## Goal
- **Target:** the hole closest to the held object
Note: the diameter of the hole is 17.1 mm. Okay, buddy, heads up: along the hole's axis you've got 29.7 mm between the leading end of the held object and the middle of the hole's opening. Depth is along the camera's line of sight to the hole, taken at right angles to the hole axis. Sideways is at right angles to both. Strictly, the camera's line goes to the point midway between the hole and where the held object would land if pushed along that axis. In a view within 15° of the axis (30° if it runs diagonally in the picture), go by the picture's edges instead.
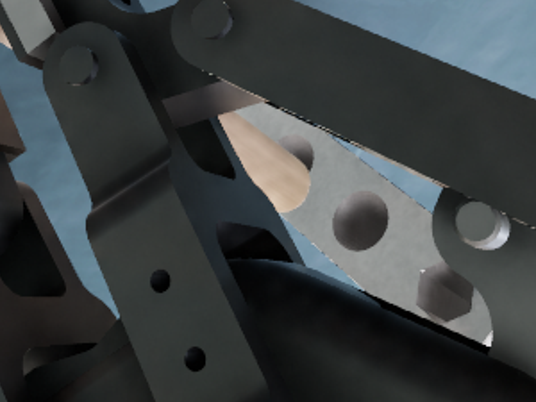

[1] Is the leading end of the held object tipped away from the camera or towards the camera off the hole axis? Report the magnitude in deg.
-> away, 4°
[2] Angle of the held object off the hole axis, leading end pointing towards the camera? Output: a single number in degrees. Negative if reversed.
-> -4
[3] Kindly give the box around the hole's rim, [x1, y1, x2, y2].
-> [332, 190, 388, 251]
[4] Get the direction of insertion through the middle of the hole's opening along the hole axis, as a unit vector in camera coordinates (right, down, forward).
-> [0.53, 0.45, 0.71]
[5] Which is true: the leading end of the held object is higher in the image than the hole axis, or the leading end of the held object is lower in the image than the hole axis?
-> lower
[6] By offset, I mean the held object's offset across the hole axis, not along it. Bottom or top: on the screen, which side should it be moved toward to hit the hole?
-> top
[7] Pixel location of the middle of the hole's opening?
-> (360, 220)
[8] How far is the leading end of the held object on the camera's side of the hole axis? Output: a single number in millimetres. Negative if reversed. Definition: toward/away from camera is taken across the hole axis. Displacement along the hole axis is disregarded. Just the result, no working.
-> -5.2
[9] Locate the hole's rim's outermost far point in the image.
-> (337, 206)
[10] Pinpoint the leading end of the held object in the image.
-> (288, 187)
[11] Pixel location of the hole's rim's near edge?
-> (383, 235)
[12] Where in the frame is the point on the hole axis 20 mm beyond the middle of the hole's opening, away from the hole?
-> (326, 197)
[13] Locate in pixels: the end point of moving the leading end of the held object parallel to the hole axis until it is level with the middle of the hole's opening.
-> (340, 221)
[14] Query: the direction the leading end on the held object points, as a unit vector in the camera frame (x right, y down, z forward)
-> [0.48, 0.44, 0.76]
